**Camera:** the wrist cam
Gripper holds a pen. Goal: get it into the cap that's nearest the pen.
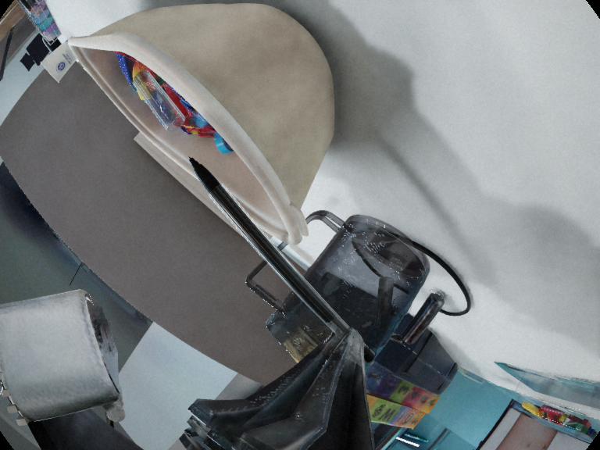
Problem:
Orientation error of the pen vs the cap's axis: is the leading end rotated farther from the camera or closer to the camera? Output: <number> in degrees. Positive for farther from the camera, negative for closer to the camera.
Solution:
0

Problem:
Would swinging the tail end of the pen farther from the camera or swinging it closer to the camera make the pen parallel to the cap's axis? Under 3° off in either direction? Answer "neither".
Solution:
neither

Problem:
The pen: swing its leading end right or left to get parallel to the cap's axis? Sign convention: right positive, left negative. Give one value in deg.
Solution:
+1

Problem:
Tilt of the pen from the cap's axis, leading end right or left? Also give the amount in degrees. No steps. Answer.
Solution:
left, 1°
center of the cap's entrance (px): [176, 124]
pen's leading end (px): [188, 155]
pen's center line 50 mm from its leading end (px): [260, 242]
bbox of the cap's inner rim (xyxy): [168, 117, 183, 130]
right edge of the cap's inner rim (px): [183, 118]
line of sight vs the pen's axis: 71°
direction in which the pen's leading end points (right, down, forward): [-0.63, -0.75, -0.17]
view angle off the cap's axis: 64°
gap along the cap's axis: 16.2 mm
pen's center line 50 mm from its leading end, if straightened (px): [260, 243]
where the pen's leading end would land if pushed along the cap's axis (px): [168, 130]
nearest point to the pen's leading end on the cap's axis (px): [196, 149]
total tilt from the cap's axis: 1°
